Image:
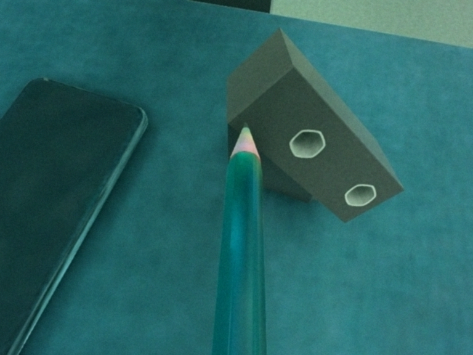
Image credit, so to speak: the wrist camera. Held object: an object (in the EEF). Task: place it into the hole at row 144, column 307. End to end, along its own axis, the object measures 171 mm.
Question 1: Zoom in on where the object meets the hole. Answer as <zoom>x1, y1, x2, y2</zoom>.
<zoom>100, 0, 390, 290</zoom>
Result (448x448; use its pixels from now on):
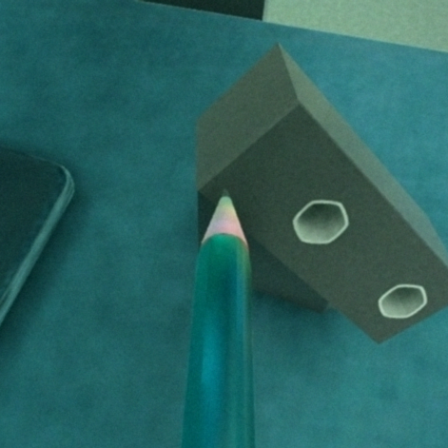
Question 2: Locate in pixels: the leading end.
[225, 190]
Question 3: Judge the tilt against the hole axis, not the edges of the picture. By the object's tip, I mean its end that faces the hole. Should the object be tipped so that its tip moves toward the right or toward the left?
Its tip should move toward the left.
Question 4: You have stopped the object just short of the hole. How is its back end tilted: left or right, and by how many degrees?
Left, 3°
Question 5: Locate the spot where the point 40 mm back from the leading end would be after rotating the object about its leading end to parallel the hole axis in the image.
[240, 397]
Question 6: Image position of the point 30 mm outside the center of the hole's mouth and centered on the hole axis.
[357, 343]
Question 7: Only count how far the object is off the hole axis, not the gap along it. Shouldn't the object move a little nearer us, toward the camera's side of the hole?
No
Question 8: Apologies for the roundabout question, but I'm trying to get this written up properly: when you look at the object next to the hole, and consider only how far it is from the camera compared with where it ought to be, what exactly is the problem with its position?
It's too close to the camera
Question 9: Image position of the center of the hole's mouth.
[320, 222]
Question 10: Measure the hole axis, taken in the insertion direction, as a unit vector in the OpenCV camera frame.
[-0.02, -0.66, 0.75]
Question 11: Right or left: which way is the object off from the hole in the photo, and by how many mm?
Left, 15.0 mm
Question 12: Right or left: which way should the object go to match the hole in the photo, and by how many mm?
Right, 15.0 mm
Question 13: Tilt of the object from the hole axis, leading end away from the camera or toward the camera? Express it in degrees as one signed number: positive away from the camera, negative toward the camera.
-1
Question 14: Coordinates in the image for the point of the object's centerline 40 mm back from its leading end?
[219, 403]
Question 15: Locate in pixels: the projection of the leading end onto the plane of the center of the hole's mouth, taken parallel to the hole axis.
[224, 166]
